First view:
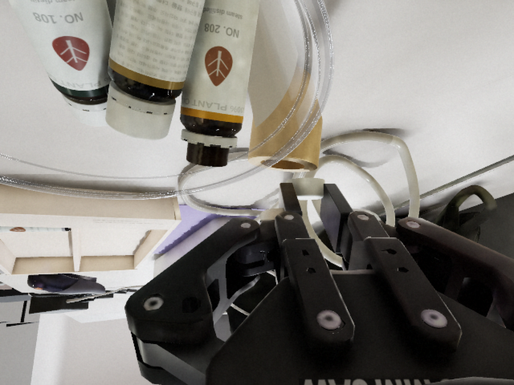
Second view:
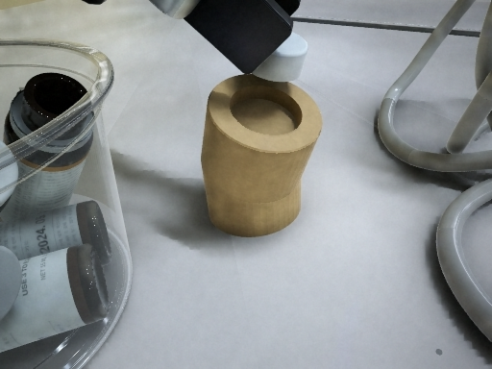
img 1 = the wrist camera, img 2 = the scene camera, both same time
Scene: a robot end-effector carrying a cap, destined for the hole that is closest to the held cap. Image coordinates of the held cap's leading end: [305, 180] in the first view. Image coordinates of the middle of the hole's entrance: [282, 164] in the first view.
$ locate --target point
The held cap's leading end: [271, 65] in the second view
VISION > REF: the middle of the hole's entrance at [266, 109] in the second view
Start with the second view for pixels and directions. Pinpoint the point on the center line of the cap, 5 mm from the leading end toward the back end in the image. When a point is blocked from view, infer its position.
[274, 52]
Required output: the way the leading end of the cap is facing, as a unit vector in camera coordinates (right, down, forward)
[-0.17, 0.71, 0.69]
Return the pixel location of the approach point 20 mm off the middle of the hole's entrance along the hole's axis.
[279, 59]
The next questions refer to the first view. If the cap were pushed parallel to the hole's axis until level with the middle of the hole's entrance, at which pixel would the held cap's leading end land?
[306, 167]
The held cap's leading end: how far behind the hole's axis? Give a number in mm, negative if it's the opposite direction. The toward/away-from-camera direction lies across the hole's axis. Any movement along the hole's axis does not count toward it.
0
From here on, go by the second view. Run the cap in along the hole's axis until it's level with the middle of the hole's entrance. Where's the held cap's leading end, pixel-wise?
[267, 84]
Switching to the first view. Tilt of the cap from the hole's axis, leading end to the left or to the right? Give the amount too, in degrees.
6.5 degrees left
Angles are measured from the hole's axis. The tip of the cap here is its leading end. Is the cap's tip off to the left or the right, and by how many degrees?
The left, 6.5°
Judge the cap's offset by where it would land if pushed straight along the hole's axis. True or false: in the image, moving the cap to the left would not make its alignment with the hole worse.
True
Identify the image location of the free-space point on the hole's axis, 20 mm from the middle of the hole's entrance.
[278, 198]
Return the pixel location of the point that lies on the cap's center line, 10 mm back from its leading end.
[305, 198]
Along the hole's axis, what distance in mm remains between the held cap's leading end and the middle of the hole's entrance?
8 mm
